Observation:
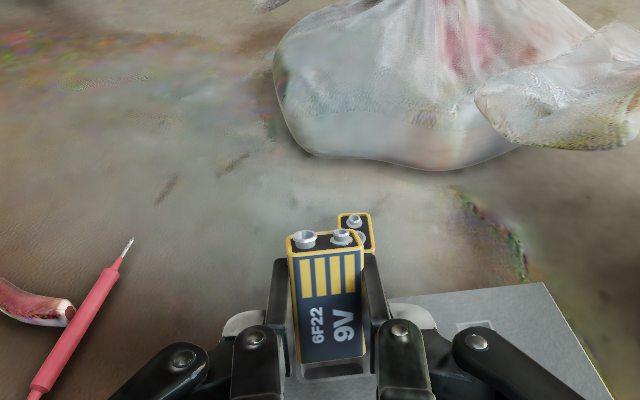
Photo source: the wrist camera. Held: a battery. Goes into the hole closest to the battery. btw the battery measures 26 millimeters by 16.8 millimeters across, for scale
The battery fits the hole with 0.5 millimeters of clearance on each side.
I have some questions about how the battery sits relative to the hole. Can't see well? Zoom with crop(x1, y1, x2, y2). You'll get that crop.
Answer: crop(210, 170, 440, 400)
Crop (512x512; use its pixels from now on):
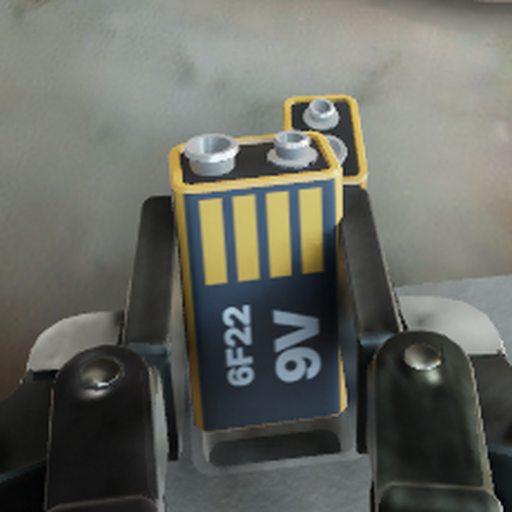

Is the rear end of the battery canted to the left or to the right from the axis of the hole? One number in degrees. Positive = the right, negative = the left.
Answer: -1

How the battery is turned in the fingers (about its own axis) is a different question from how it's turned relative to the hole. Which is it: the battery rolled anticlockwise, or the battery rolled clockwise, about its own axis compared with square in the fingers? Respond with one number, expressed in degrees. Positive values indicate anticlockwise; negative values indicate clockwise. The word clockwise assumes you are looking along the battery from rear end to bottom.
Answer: 7

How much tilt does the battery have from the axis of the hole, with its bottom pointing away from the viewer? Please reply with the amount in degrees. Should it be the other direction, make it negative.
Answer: -23

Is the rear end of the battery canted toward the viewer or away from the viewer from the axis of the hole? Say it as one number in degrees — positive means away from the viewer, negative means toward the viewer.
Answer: 23

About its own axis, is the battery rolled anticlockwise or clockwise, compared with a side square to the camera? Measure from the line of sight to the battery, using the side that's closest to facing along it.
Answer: anticlockwise
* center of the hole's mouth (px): (276, 410)
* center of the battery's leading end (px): (265, 392)
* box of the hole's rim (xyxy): [197, 356, 360, 469]
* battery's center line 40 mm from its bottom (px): (254, 186)
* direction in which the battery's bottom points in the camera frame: [0.05, 0.94, 0.34]
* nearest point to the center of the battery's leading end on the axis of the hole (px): (275, 391)
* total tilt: 23°
